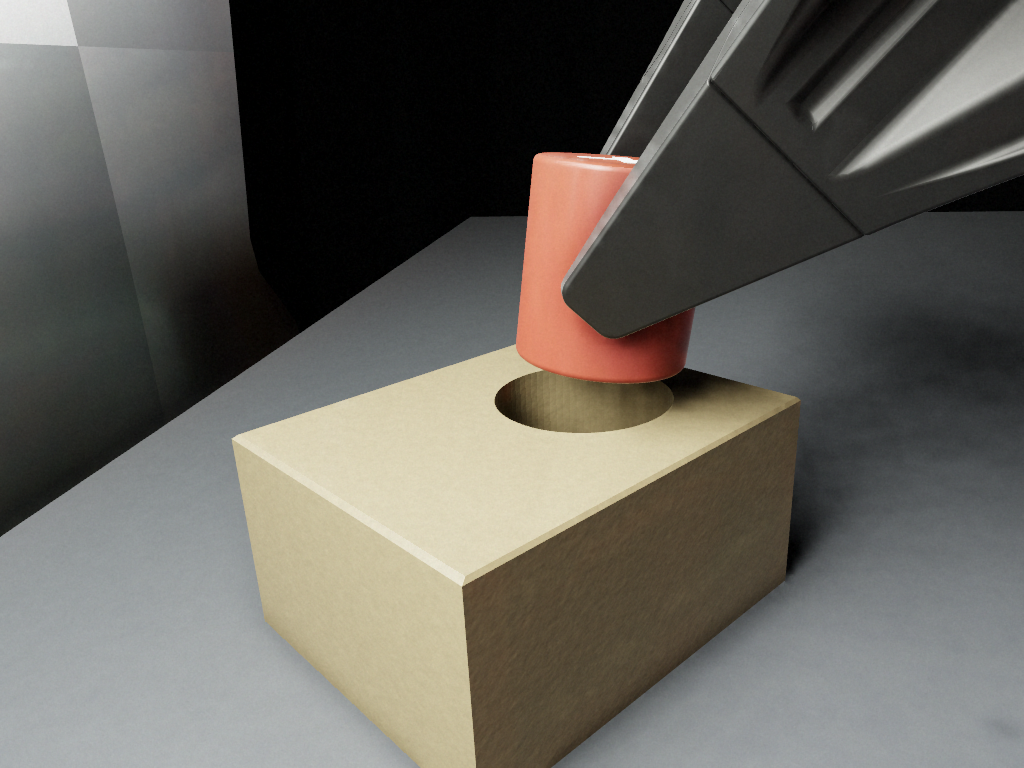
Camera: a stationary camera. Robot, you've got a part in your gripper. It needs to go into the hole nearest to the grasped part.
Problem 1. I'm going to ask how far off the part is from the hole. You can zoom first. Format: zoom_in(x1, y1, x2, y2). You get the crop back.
zoom_in(430, 50, 890, 510)
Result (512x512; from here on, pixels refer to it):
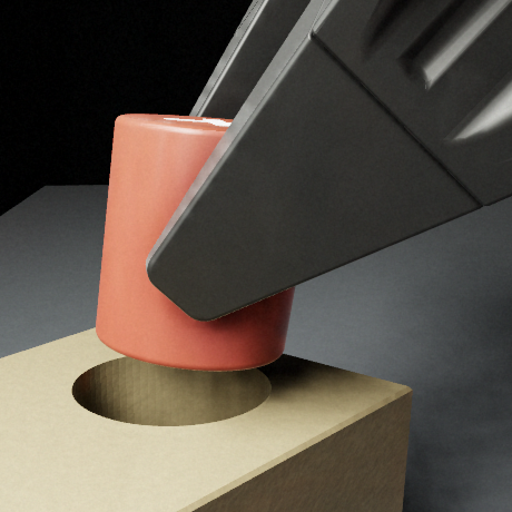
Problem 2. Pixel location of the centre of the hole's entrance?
x=170, y=385
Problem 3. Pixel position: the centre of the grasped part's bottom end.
x=188, y=342
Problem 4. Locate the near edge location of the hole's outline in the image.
x=170, y=426
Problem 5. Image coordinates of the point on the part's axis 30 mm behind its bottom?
x=212, y=138
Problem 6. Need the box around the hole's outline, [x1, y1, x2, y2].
[71, 351, 271, 426]
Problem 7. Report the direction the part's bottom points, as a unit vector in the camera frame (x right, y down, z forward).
[-0.07, 0.94, 0.32]
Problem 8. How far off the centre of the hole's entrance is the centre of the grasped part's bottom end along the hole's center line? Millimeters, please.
7.3 mm
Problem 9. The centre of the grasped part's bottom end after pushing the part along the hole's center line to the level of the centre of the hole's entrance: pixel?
x=189, y=387
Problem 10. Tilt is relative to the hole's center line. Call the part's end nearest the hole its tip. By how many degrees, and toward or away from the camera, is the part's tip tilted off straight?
2 degrees, toward the camera.
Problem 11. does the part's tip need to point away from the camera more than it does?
yes
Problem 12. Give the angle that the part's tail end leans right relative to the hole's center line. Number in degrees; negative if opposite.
7
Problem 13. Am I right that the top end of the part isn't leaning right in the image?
No
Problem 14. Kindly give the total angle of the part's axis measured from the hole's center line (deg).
7 deg
